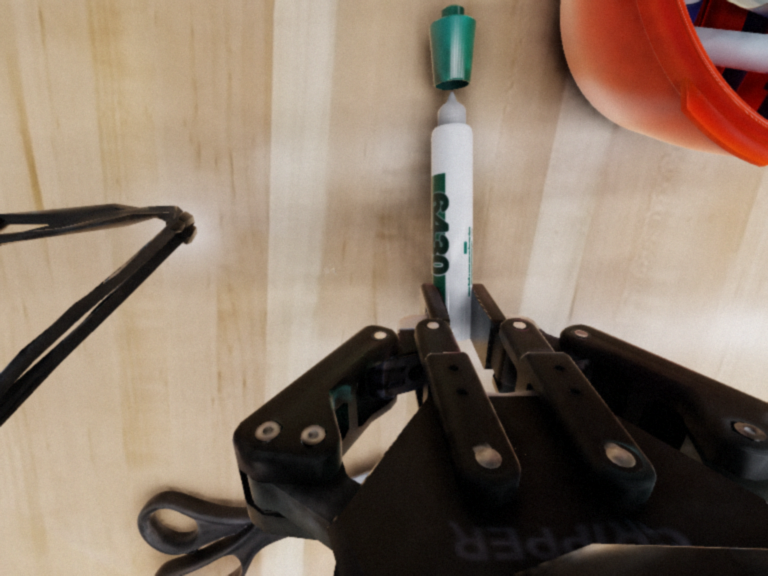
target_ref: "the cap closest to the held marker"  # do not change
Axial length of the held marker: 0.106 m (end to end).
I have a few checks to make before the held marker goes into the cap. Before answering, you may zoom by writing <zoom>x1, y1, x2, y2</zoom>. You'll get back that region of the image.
<zoom>360, 30, 540, 210</zoom>
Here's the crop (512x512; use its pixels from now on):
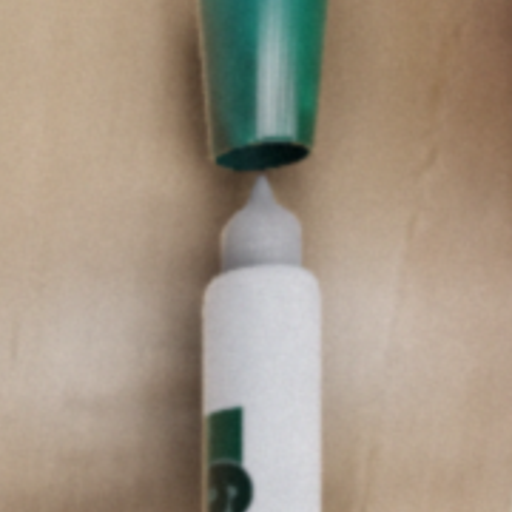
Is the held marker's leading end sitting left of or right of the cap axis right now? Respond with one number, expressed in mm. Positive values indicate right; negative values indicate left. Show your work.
Leading end at [261, 177], cap at [261, 157]
Gap along the axis ≈ 3.2 mm
Pushed straight in, it lands at [261, 153]
Its miss has a component of 0.6 px left
Scale that way ≈ 6.86 px/mm
Offset = 0.6 / 6.86 = 0.1 mm
Answer: -0.1
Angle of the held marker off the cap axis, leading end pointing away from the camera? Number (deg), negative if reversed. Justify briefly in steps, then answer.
If it were straight, the held marker would be seen about 76° from end-on
It's seen about 68° from end-on
Its tail end leans 76 - 68 = 8° towards the camera, so its leading end points away from the camera
Answer: 8
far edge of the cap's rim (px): [261, 169]
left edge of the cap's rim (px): [214, 161]
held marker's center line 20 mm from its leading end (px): [261, 316]
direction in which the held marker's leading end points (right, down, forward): [-0.02, -0.99, -0.11]
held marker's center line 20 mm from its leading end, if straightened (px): [260, 320]
